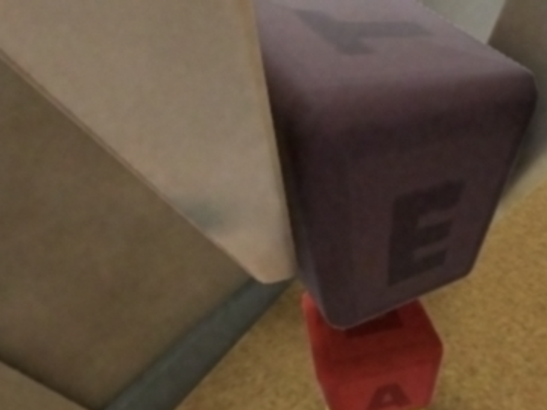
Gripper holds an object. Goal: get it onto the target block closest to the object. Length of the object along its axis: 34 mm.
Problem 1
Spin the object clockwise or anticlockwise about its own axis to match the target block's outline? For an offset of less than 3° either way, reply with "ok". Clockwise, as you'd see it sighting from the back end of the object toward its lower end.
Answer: Clockwise
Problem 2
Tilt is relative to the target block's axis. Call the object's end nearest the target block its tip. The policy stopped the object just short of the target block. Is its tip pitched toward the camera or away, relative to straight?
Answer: Its tip is pitched away from the camera.
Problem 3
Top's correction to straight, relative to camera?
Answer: 7° away from the camera.
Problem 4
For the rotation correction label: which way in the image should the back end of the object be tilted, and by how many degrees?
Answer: Left, 3°
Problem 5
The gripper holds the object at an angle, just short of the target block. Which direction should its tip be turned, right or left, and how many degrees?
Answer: Right, 3 degrees
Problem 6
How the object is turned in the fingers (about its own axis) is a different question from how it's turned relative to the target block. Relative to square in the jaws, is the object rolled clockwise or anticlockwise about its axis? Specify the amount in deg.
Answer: Anticlockwise, 6°
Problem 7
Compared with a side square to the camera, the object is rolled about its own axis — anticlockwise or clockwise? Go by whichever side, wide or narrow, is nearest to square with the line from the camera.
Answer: Anticlockwise
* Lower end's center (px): [370, 254]
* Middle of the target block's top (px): [369, 315]
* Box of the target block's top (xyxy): [302, 271, 444, 376]
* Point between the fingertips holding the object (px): [375, 212]
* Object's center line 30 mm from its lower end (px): [369, 75]
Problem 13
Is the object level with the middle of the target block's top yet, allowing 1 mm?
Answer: No
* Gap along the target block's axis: 19.6 mm
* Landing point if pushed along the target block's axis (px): [374, 317]
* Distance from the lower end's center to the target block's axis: 1.6 mm
